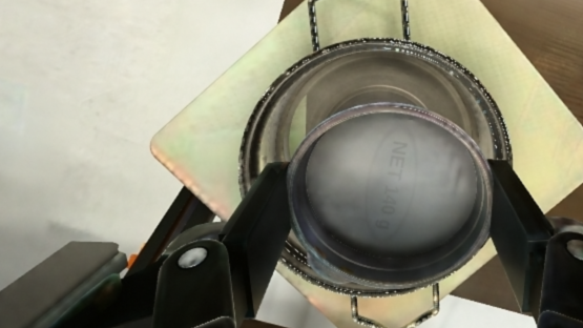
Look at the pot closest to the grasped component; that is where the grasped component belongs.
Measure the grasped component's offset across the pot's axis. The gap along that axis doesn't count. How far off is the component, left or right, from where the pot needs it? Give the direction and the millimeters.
4.3 mm right
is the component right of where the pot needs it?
yes
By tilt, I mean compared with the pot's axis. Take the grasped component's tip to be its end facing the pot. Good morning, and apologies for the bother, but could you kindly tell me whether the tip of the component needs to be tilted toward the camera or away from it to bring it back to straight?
Away
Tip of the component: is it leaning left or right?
Right.
